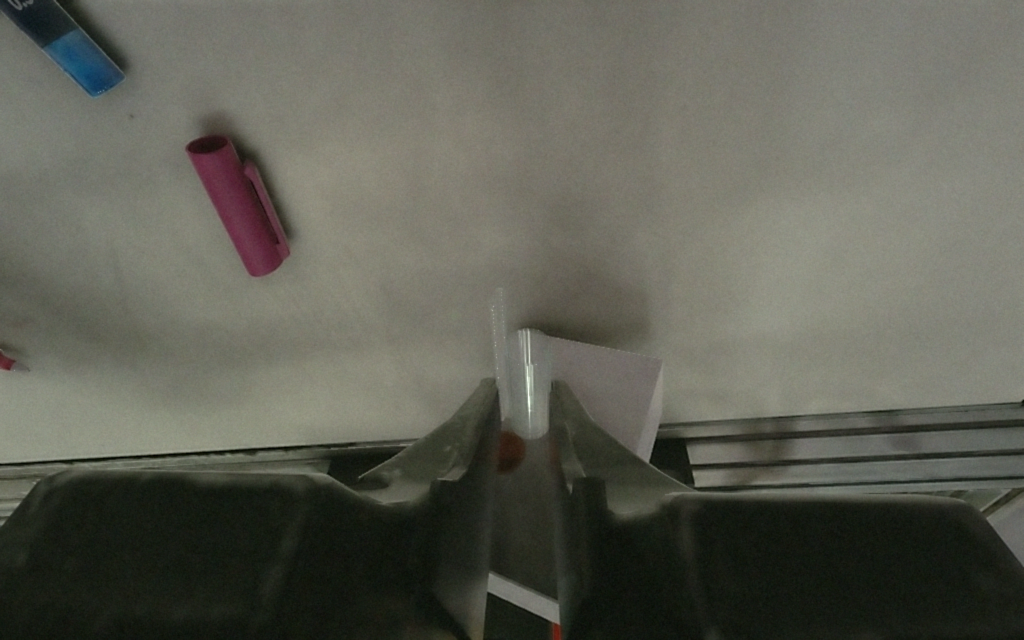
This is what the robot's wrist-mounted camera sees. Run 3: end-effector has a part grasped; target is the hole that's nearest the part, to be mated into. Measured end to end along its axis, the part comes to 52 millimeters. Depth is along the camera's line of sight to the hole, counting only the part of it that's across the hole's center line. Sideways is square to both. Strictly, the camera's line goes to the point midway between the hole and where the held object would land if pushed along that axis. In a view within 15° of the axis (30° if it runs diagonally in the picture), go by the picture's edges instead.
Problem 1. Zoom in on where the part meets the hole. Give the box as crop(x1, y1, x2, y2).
crop(400, 310, 630, 540)
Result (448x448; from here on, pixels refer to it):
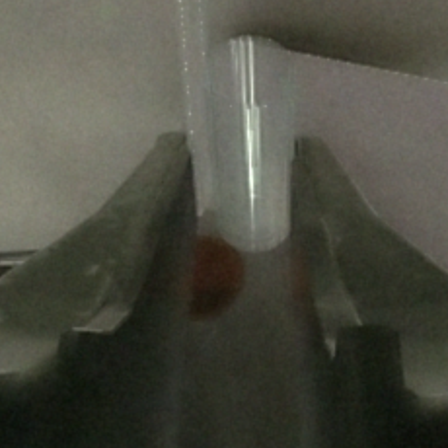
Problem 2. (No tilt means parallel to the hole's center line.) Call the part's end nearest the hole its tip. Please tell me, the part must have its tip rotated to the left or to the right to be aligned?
To the right.
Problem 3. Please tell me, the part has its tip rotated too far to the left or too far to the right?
Too far to the left.
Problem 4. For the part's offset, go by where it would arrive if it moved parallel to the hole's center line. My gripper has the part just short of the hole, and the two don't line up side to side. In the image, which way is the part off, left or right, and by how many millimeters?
Right, 12 mm
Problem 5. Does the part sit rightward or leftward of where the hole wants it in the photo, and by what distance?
Rightward, 12 mm
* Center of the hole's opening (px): (188, 273)
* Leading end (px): (244, 215)
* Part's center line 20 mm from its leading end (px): (241, 140)
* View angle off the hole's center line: 31 degrees
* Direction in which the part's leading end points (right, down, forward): [0.04, 0.68, 0.73]
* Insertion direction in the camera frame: [0.21, 0.67, 0.71]
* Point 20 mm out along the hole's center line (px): (157, 210)
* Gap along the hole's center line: 9 mm
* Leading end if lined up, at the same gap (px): (174, 246)
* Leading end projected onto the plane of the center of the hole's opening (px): (255, 243)
